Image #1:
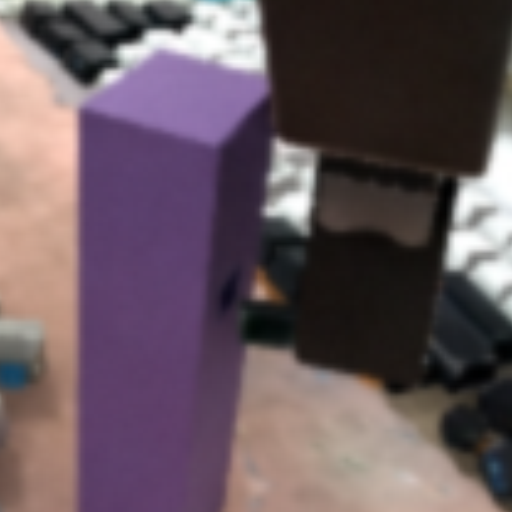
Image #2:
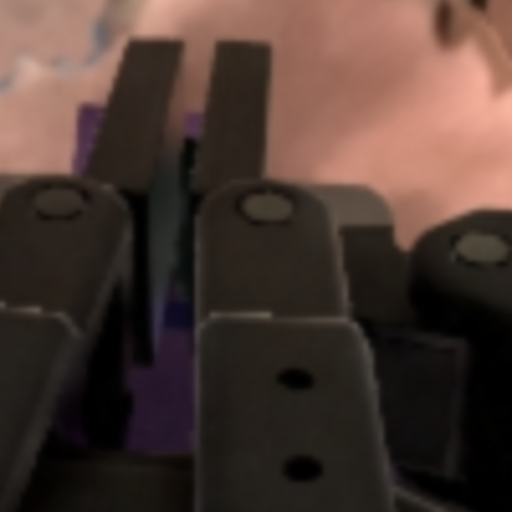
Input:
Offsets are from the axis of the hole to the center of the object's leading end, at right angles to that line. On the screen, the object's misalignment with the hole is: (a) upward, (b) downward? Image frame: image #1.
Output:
(b) downward
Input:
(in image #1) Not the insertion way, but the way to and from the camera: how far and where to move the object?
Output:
2.6 mm closer to the camera
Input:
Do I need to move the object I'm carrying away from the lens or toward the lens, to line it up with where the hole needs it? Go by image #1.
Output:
I need to move it toward the lens.
